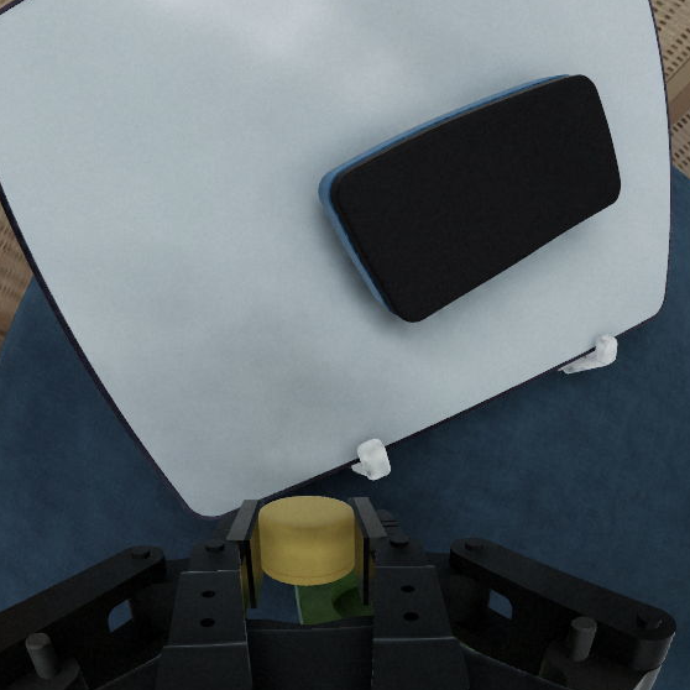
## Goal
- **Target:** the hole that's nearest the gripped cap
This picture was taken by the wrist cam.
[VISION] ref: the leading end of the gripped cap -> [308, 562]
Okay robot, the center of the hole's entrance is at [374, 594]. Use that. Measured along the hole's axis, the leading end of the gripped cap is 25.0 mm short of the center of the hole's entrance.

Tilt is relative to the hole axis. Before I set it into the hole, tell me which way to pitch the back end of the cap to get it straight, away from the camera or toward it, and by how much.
Toward the camera by 14°

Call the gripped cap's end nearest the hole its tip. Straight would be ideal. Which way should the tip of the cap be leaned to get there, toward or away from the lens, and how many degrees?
Away from the lens, 14°

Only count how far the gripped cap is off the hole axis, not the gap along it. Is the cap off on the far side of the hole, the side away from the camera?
No

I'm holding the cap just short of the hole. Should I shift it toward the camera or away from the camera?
I should shift it away from the camera.

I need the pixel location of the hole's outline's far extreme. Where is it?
[372, 565]

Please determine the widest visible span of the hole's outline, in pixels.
88 px

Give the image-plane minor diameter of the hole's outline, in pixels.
61 px

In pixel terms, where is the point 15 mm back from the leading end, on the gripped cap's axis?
[306, 520]

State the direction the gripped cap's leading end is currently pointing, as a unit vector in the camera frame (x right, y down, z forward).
[0.00, 0.99, 0.10]

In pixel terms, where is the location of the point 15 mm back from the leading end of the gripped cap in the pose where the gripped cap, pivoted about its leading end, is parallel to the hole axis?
[306, 526]

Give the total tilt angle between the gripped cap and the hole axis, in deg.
14 degrees
